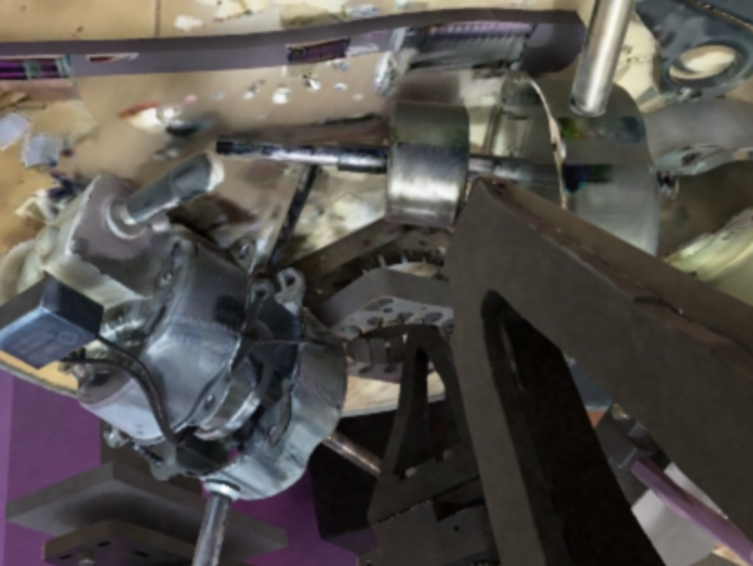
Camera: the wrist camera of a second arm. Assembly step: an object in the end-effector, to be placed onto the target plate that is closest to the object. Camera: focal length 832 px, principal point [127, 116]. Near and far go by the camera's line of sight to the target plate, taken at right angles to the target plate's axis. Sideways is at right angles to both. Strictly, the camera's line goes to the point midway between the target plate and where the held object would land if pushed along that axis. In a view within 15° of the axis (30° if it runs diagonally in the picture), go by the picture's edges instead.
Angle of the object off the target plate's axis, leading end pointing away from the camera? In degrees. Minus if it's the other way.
-5
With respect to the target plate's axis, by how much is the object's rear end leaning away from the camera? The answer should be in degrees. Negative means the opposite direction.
5
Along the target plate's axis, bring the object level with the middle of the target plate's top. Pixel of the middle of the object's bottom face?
[384, 298]
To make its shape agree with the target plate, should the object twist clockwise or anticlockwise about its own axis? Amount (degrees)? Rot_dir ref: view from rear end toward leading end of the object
Clockwise, 23°
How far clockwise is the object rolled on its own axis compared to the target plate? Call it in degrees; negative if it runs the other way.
-23
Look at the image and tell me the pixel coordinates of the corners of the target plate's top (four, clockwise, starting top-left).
[281, 292], [437, 217], [516, 288], [369, 349]
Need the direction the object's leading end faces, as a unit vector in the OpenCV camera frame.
[-0.02, -0.79, 0.62]
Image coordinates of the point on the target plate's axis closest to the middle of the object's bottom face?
[406, 311]
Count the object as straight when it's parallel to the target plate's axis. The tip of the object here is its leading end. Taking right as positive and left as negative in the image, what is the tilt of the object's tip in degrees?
3°
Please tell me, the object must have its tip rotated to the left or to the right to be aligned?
To the left.
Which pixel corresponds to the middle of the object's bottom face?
[390, 318]
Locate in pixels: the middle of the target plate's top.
[400, 290]
